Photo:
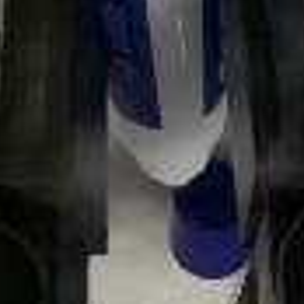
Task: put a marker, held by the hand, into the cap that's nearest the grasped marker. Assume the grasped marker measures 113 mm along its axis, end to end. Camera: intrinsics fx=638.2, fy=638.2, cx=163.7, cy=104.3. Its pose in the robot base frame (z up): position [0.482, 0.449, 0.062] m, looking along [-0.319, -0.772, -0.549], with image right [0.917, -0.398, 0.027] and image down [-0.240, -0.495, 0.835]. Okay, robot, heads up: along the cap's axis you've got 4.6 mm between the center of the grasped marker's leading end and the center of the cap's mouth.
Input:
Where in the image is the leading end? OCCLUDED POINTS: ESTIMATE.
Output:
(177, 185)

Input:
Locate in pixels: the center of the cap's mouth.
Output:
(212, 193)

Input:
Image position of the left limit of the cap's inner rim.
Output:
(177, 194)

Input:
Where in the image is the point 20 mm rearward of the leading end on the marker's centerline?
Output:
(172, 131)

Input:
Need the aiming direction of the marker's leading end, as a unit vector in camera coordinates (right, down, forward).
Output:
[0.06, 0.54, 0.84]

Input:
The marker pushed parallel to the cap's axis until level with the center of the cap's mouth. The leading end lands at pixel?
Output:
(178, 196)

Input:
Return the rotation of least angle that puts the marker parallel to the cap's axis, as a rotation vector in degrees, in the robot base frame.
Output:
[0, 0, -1]

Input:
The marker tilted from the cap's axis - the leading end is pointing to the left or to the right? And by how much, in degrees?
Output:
1 deg right

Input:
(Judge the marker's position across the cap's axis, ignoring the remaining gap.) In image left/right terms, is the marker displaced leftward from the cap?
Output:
Yes

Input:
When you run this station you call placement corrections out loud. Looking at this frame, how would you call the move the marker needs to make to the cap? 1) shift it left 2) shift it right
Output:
2

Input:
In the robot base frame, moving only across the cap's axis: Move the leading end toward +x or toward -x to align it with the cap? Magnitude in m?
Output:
0.006 m +x

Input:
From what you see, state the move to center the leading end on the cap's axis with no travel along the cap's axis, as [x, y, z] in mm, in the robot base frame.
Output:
[6.1, -2.3, -0.3]

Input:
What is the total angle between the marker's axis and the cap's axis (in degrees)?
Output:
1
